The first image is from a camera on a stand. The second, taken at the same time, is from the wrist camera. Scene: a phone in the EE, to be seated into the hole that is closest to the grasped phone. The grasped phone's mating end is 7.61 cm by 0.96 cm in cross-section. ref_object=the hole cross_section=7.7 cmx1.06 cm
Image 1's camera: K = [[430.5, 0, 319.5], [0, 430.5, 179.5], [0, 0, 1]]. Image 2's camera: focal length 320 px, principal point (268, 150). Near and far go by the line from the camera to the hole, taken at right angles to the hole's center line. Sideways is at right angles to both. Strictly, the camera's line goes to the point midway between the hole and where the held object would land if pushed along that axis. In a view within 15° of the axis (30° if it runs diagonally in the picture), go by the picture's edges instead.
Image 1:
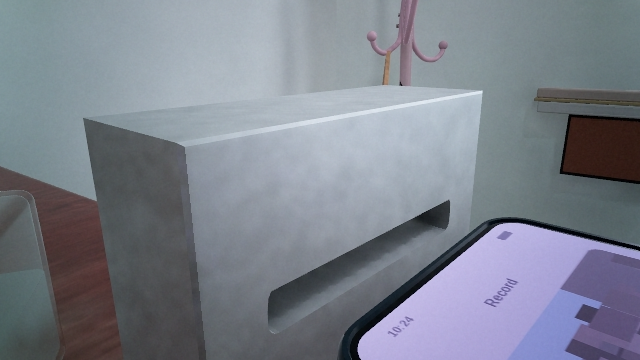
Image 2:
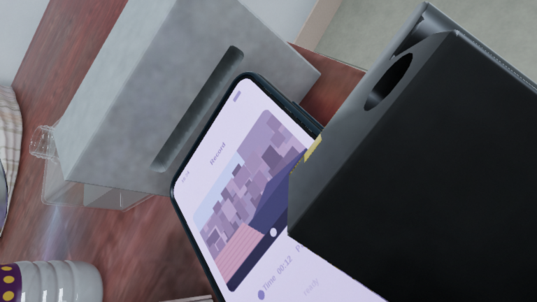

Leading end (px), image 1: (424, 278)
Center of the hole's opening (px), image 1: (380, 253)
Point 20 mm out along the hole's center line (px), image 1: (450, 279)
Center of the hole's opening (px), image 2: (195, 113)
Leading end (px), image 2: (208, 132)
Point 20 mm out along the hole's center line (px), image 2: (212, 135)
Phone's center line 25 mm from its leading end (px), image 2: (231, 164)
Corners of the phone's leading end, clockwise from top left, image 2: (236, 71), (250, 79), (184, 183), (168, 181)
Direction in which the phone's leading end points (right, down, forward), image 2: [-0.52, -0.60, 0.61]
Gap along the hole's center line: 14.3 mm
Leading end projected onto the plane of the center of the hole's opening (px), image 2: (196, 116)
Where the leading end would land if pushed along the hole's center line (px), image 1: (376, 260)

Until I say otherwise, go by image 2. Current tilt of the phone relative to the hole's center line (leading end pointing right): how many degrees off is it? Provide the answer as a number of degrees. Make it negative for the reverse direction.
2

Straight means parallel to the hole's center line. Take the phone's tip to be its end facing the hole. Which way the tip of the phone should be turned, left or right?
It should be turned to the left.

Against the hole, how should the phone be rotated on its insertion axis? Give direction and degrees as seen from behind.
Clockwise 5°

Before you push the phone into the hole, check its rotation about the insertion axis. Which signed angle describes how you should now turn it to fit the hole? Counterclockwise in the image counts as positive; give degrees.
-5°

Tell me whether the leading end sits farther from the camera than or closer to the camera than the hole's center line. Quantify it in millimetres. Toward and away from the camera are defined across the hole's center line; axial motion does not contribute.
1.9 mm farther

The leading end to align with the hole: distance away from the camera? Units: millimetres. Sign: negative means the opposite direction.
-1.9
